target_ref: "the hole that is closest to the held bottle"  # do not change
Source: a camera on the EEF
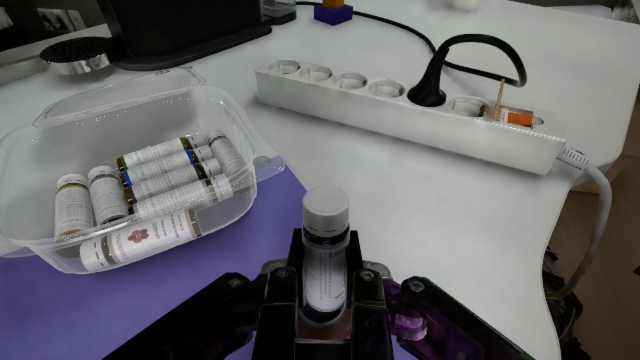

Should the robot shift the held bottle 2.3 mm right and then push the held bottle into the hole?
No. That move goes the wrong way. Tilt the held bottle's tail end 6.7 deg closer to the camera, pivoting on its bottom. Shift the held bottle 2.3 mm left. Then slide it straight in.
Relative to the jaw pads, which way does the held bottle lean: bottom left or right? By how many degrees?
Right, 0.1 deg
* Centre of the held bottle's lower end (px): [325, 297]
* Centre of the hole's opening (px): [321, 300]
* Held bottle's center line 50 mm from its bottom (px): [325, 239]
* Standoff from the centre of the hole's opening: 2.2 mm
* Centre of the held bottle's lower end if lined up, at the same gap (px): [321, 298]
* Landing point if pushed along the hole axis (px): [325, 299]
